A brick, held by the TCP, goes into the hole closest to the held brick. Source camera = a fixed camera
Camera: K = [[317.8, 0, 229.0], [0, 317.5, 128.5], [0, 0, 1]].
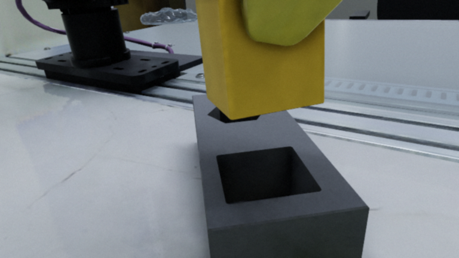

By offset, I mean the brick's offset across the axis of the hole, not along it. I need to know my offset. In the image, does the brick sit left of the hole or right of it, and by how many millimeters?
Left of it, 1 mm
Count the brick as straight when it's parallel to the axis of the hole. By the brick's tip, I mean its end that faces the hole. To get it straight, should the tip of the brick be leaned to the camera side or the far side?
Lean it 5° to the far side.
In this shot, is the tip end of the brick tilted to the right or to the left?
It's tilted to the right.
